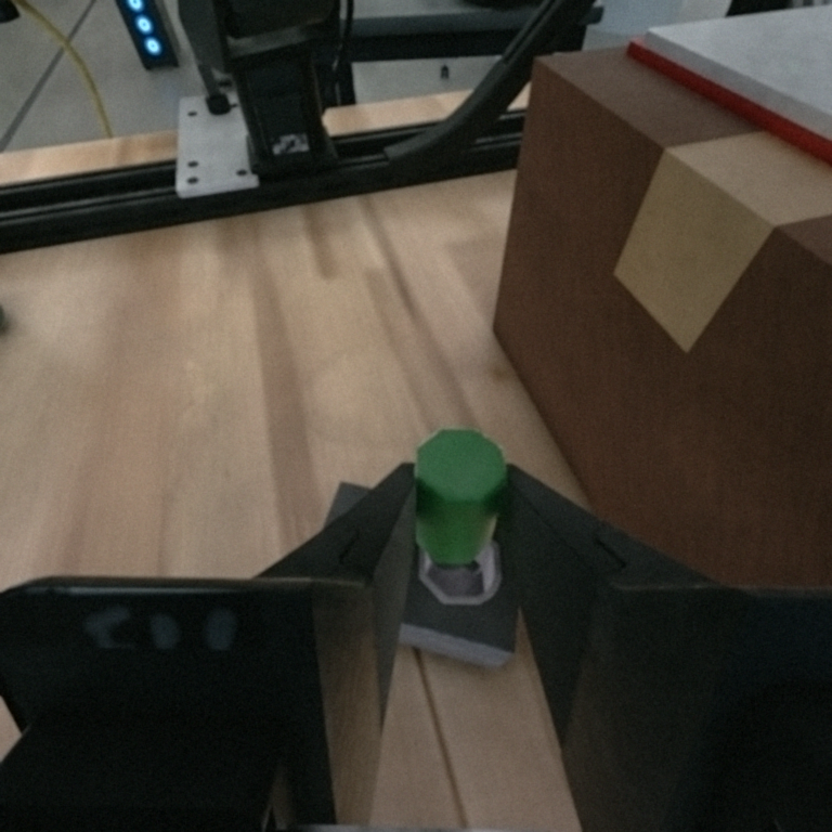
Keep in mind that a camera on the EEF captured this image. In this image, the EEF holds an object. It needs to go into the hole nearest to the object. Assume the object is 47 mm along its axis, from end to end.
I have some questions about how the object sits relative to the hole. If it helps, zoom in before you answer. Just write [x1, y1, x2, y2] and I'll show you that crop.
[380, 400, 590, 610]
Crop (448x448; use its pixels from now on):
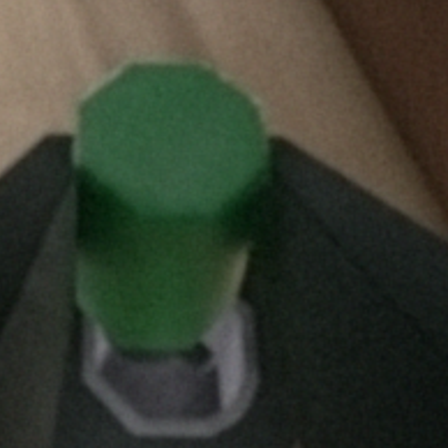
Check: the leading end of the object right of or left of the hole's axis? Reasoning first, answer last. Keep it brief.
Leading end at (147, 322), hole at (168, 343)
Gap along the axis ≈ 3.3 mm
Pushed straight in, it lands at (146, 329)
Its miss has a component of 24.0 px left
Scale that way ≈ 6.97 px/mm
Offset = 24.0 / 6.97 = 3.4 mm
Answer: left
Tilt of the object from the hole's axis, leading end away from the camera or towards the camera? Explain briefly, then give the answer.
If it were straight, the object would be seen about 18° from end-on
It's seen about 24° from end-on
Its upper end leans 24 - 18 = 6° away from the camera, so its leading end points towards the camera
Answer: towards
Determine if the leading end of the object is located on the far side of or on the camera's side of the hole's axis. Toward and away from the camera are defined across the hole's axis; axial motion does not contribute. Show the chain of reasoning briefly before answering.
Leading end at (147, 322), hole at (168, 343)
Gap along the axis ≈ 3.3 mm
Pushed straight in, it lands at (146, 329)
Its miss has a component of 9.8 px away from the camera
Scale that way ≈ 6.88 px/mm
Offset = 9.8 / 6.88 = 1.4 mm
Answer: far side
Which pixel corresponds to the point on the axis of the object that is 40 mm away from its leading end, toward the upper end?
(167, 166)
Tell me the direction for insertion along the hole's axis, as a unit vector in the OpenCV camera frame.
[0.03, 0.58, 0.81]
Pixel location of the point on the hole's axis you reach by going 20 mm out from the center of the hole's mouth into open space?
(177, 295)
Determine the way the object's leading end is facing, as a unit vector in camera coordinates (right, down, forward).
[0.00, 0.66, 0.75]
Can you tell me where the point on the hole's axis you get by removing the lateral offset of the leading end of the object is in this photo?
(170, 336)
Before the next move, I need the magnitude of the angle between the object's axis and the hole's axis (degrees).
6 degrees
